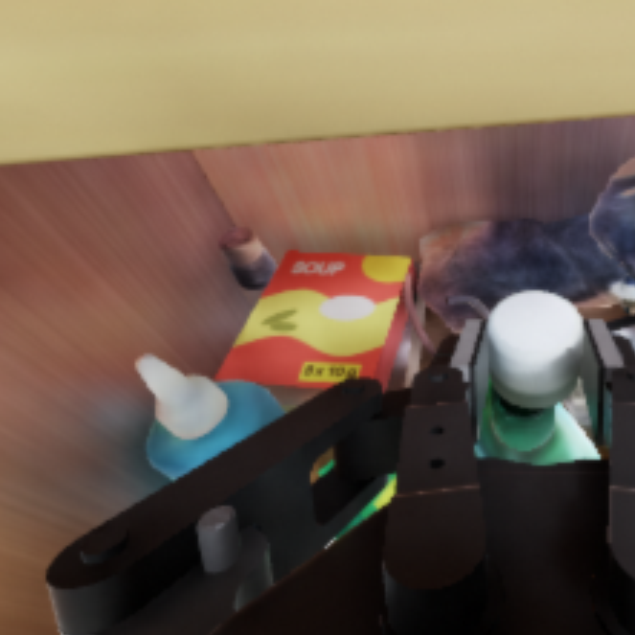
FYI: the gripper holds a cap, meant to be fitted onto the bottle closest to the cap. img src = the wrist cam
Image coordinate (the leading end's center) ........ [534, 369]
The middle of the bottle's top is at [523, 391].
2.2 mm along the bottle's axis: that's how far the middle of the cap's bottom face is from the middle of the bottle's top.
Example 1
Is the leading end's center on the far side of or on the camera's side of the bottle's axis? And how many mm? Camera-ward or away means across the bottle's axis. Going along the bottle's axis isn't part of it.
Far side, 7 mm

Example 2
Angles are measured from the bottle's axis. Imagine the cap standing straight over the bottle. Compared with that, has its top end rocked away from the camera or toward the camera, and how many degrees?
Away from the camera, 8 degrees.

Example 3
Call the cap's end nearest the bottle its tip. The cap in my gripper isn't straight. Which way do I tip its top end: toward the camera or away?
Toward the camera.

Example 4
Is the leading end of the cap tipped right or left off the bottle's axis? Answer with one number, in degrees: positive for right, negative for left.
0

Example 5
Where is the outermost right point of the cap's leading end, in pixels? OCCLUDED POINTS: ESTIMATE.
[580, 369]

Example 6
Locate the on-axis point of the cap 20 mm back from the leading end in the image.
[534, 328]

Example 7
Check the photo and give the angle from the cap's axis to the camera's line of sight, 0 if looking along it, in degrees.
38 deg

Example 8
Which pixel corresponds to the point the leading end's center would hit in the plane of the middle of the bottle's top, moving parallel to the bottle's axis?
[534, 372]

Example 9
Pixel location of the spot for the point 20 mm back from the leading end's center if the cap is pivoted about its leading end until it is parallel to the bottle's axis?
[535, 335]
